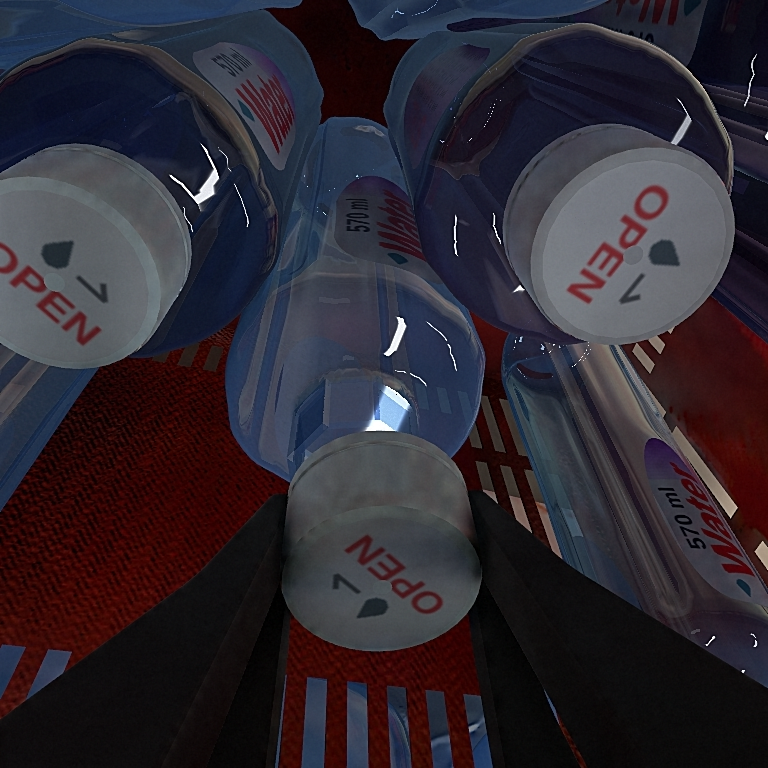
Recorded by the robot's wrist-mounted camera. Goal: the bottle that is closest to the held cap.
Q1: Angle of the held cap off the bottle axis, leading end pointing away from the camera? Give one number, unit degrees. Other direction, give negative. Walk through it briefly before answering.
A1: Leading end at [377, 504]
10 mm back along its center line: [379, 543]
If it were straight, that would be at [379, 545]
The difference has a component of 1.8 px closer to the camera
At about 4.38 px/mm, that's 1.8 / 4.38 = 0.4 mm
Its rear end leans asin(0.4 / 10) = 2° that way, so its leading end points farther from the camera
Final answer: +2
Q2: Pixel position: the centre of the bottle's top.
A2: [355, 475]
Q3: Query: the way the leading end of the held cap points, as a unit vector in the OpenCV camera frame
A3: [-0.05, -0.48, 0.87]
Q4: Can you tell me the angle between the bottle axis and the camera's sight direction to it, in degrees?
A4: 39
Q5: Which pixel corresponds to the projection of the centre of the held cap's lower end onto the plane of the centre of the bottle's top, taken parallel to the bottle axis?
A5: [376, 476]
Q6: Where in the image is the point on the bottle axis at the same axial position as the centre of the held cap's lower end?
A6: [356, 503]
